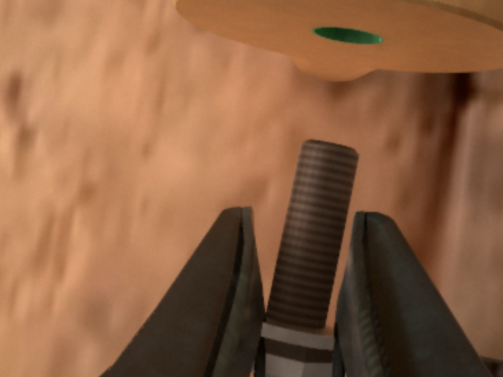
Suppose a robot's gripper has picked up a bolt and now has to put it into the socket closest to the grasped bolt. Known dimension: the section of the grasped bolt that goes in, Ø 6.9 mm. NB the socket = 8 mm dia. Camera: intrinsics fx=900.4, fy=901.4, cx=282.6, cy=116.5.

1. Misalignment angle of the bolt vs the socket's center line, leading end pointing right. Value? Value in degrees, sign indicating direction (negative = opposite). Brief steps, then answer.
Leading end at (330, 144)
20 mm back along its center line: (295, 318)
If it were straight, that would be at (305, 320)
The difference has a component of 9.8 px left
At about 8.94 px/mm, that's 9.8 / 8.94 = 1.1 mm
Its tail end leans asin(1.1 / 20) = 3° that way, so its leading end points right
Final answer: 3
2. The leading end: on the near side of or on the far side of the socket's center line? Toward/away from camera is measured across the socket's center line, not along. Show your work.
Leading end at (330, 144), socket at (347, 35)
Gap along the axis ≈ 13.1 mm
Pushed straight in, it lands at (347, 32)
Its miss has a component of 3.3 px to the near side
Scale that way ≈ 1.74 px/mm
Offset = 3.3 / 1.74 = 1.9 mm
Final answer: near side
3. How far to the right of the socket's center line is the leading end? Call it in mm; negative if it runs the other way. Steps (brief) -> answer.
Leading end at (330, 144), socket at (347, 35)
Gap along the axis ≈ 13.1 mm
Pushed straight in, it lands at (347, 32)
Its miss has a component of 0.9 px left
Scale that way ≈ 8.58 px/mm
Offset = 0.9 / 8.58 = 0.1 mm
Final answer: -0.1
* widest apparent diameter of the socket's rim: 67 px
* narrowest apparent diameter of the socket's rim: 14 px
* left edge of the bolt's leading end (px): (301, 138)
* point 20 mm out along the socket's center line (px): (323, 204)
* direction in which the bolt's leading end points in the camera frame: [0.20, -0.97, 0.10]
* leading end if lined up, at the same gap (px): (331, 145)
